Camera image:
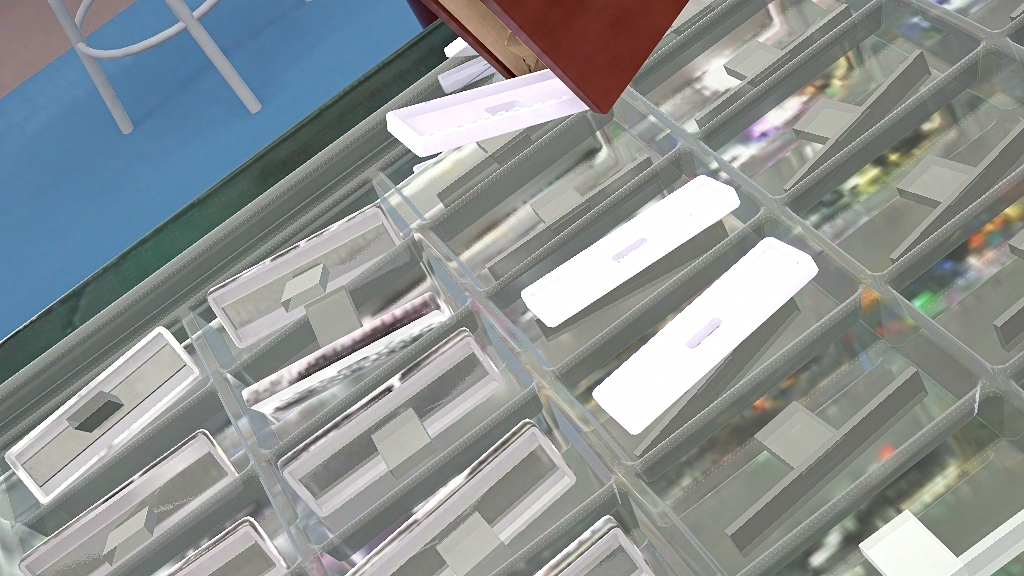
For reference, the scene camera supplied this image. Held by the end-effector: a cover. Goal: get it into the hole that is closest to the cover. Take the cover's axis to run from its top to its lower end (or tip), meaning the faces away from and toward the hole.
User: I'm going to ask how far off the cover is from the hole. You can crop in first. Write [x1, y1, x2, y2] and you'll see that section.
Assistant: [300, 0, 780, 480]
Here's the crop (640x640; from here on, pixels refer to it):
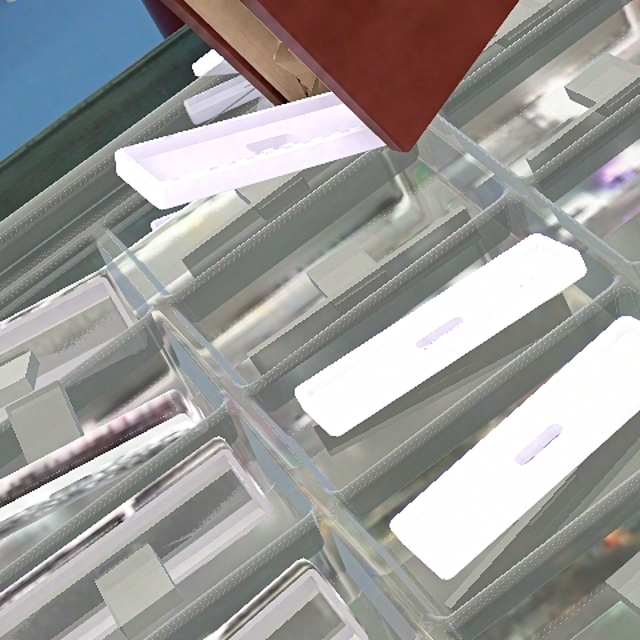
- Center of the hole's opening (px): (334, 248)
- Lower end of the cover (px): (272, 154)
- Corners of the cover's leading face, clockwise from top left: (113, 174), (373, 103), (426, 135), (159, 213)
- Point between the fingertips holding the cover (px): (405, 64)
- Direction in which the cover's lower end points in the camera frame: [0.04, 0.84, 0.54]
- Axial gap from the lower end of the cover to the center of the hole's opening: 18.9 mm
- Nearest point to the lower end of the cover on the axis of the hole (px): (275, 143)
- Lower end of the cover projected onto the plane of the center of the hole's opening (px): (331, 260)
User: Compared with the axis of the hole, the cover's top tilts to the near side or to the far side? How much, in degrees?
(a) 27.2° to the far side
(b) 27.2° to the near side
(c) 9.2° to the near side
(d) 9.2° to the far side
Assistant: d
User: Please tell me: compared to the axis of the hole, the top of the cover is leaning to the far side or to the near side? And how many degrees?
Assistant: Far side, 9.2°
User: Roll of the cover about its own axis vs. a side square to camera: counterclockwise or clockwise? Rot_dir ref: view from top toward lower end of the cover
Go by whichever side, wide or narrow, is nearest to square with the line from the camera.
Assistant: Counterclockwise
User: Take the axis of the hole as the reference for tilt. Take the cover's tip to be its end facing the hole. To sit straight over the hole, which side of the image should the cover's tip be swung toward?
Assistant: Right
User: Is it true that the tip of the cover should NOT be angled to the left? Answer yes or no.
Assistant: yes
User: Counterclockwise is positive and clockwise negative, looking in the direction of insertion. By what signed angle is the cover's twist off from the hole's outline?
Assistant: +3.5°
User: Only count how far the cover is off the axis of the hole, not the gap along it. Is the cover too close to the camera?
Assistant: Yes.
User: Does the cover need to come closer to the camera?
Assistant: No.
